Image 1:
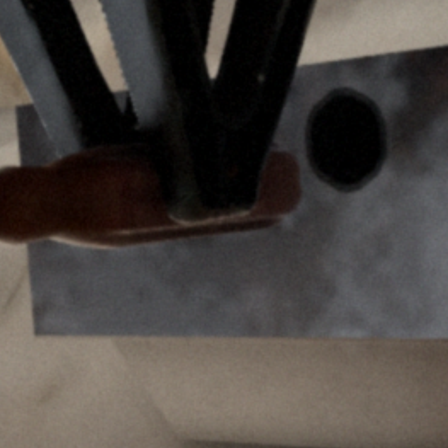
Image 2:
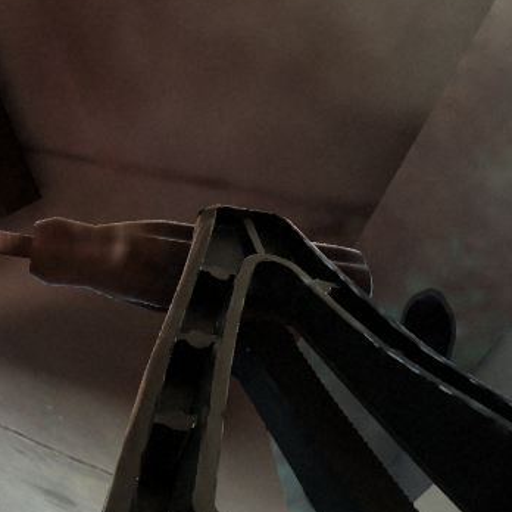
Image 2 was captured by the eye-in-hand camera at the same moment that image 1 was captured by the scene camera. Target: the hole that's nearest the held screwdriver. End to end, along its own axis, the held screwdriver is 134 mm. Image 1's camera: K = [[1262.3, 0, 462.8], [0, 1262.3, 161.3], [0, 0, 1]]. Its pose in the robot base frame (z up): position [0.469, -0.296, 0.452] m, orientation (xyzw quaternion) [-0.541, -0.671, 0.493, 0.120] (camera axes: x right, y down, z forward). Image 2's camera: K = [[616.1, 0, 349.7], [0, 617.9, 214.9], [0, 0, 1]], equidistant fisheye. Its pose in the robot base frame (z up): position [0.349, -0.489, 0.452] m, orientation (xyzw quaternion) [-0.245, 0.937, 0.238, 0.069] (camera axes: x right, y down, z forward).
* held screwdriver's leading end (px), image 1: [275, 182]
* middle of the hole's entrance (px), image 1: [345, 139]
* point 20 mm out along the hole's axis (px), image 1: [266, 143]
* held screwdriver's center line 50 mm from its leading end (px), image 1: [20, 204]
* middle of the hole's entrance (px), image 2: [424, 335]
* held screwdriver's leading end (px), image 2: [358, 290]
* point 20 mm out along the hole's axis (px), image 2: [330, 327]
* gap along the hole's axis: 14 mm
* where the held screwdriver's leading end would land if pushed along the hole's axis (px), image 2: [422, 298]
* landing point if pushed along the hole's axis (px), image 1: [330, 177]

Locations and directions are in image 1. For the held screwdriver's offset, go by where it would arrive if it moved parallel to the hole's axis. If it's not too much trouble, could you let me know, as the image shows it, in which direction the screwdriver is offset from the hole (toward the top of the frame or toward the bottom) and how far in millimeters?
Toward the bottom of the frame, 6 mm

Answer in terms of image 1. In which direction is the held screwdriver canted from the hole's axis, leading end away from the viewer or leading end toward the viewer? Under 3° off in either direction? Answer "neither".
neither

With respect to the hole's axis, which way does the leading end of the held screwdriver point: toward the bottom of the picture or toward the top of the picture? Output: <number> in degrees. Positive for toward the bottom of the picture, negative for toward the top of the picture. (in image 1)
0

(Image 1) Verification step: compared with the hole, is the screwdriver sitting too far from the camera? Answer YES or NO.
YES

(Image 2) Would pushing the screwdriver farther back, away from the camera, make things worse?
Yes

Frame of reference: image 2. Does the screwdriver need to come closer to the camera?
Yes.
